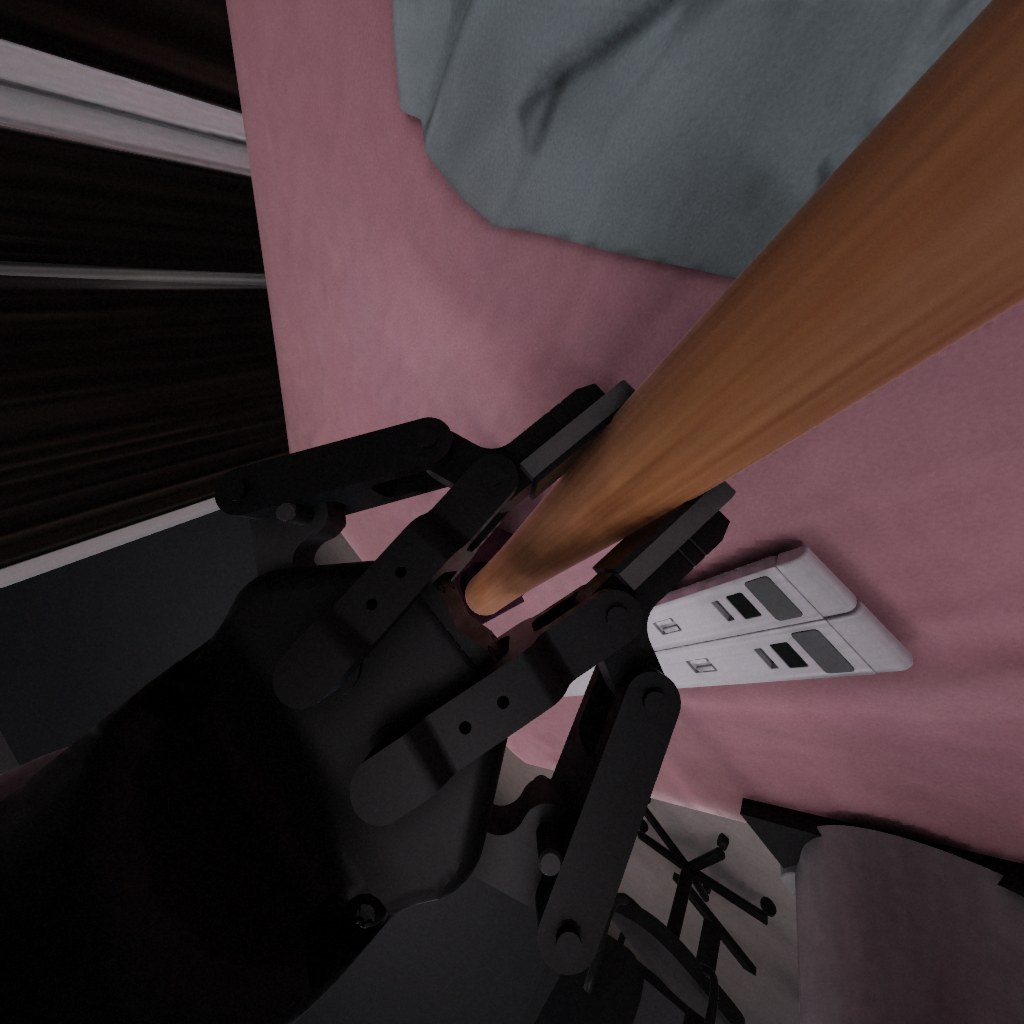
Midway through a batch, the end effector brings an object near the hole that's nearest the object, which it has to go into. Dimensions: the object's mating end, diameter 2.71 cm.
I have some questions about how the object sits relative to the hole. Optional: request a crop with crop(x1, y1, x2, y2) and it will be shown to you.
crop(420, 530, 550, 660)
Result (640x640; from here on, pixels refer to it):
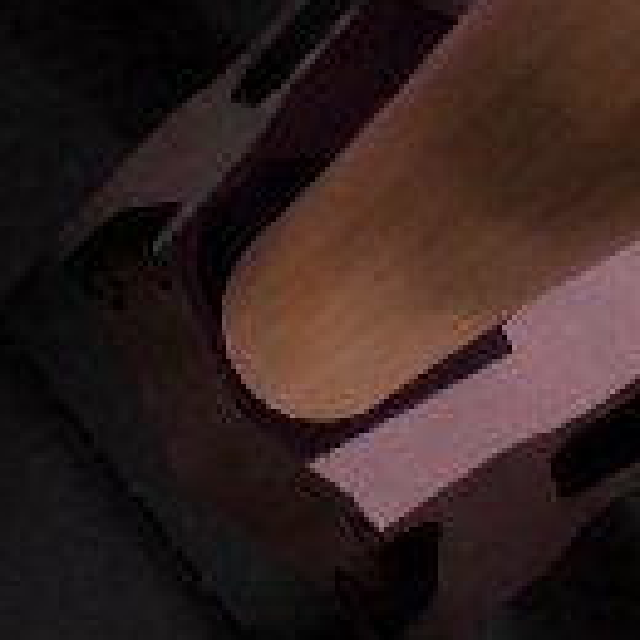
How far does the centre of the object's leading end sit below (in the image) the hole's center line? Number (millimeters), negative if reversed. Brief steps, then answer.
Leading end at (316, 320), hole at (298, 255)
Gap along the axis ≈ 4.3 mm
Pushed straight in, it lands at (310, 325)
Its miss has a component of 68.7 px toward the bottom of the picture
Scale that way ≈ 7.3 px/mm
Offset = 68.7 / 7.3 = 9.4 mm
So: +9.4
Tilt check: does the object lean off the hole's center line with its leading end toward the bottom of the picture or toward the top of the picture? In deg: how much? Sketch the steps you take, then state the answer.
Leading end at (316, 320)
50 mm back along its center line: (446, 214)
If it were straight, that would be at (408, 252)
The difference has a component of 41.1 px toward the top of the picture
At about 9.21 px/mm, that's 41.1 / 9.21 = 4.5 mm
Its tail end leans asin(4.5 / 50) = 5° that way, so its leading end points toward the bottom of the picture
So: down, 5°
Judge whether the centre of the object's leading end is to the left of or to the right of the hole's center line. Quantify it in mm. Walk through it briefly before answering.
Leading end at (316, 320), hole at (298, 255)
Gap along the axis ≈ 4.3 mm
Pushed straight in, it lands at (310, 325)
Its miss has a component of 14.0 px to the right
Scale that way ≈ 7.09 px/mm
Offset = 14.0 / 7.09 = 2.0 mm
So: right, 2.0 mm
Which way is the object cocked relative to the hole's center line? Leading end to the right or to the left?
left
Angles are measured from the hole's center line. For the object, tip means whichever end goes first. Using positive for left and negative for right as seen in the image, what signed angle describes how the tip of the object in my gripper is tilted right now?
5°
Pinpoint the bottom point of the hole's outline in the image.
(294, 360)
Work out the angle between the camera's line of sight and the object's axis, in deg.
21°
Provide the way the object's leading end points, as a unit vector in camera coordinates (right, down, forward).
[-0.36, 0.45, 0.82]
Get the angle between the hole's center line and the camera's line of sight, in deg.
15°
